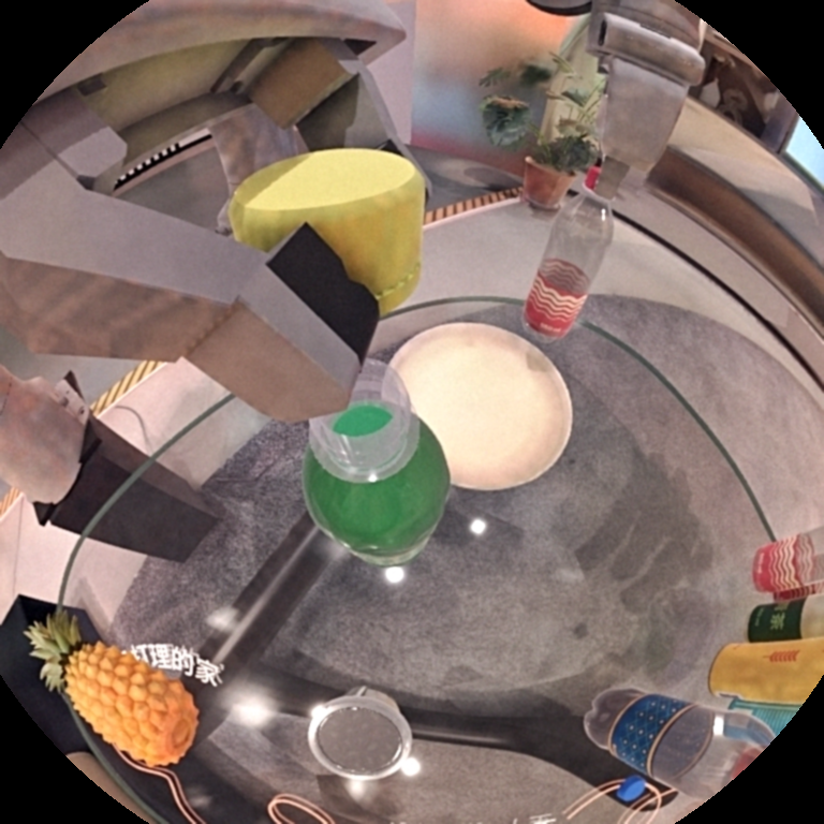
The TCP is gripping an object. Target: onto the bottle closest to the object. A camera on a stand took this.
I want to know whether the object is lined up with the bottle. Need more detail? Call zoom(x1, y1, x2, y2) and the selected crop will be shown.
zoom(140, 130, 570, 560)
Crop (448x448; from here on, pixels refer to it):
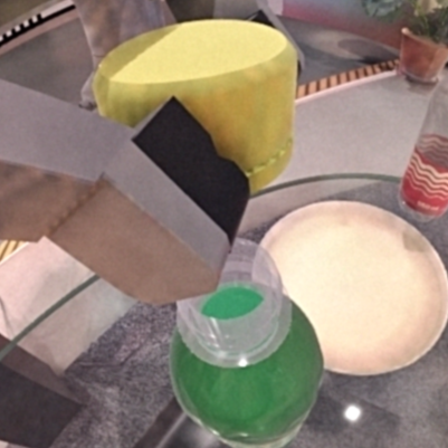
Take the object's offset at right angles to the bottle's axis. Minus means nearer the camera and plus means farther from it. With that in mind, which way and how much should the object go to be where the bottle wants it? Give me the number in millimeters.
-6.6 mm
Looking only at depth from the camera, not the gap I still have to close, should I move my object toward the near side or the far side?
Toward the near side.
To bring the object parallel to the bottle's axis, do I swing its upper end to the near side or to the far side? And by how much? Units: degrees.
near side, 1.0°
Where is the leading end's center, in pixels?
(204, 146)
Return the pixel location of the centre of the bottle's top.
(226, 278)
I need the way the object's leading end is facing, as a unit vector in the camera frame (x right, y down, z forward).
[-0.04, 0.50, 0.86]
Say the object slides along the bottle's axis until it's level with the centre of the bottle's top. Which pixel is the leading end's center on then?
(224, 255)
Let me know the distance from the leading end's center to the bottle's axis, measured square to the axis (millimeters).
6.6 mm
